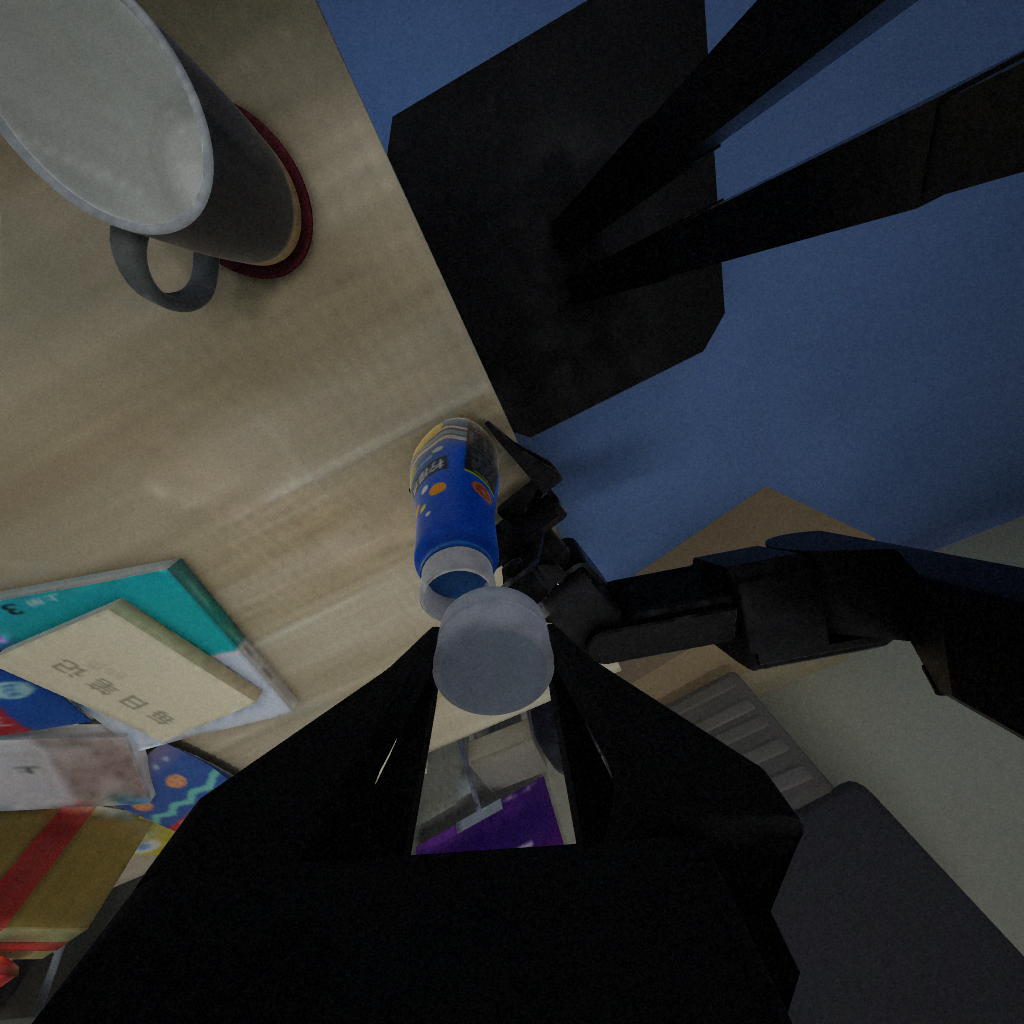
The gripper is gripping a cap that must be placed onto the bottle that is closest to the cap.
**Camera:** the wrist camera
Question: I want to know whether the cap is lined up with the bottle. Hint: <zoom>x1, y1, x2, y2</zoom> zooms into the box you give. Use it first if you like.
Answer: <zoom>380, 500, 610, 730</zoom>
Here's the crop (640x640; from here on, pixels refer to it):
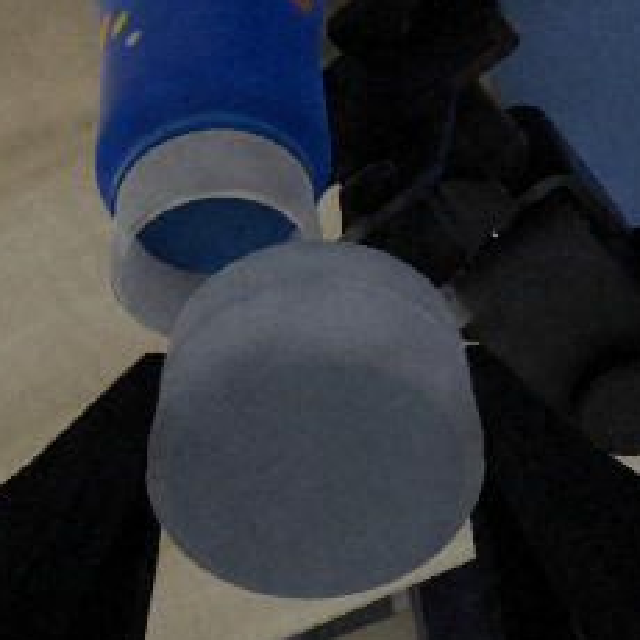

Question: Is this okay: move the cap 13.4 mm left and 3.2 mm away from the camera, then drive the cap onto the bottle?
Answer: No. Tilt the cap's tail end 6° right and 10° away from the camera, pivoting on its leading end. Then make that move, and guide it straight on.

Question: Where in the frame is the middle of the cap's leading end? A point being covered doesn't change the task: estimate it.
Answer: (316, 364)

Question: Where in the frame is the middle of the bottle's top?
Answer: (218, 270)

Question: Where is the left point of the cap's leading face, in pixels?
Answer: (167, 375)

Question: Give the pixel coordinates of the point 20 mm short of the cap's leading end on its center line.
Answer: (317, 481)

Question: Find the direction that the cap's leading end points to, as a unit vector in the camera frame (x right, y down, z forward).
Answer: [-0.06, -0.33, 0.94]

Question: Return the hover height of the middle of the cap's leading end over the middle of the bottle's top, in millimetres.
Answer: 24.2 mm

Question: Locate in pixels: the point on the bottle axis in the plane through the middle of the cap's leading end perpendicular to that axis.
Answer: (221, 394)

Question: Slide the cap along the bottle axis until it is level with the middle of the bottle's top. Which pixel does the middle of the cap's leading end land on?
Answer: (299, 245)
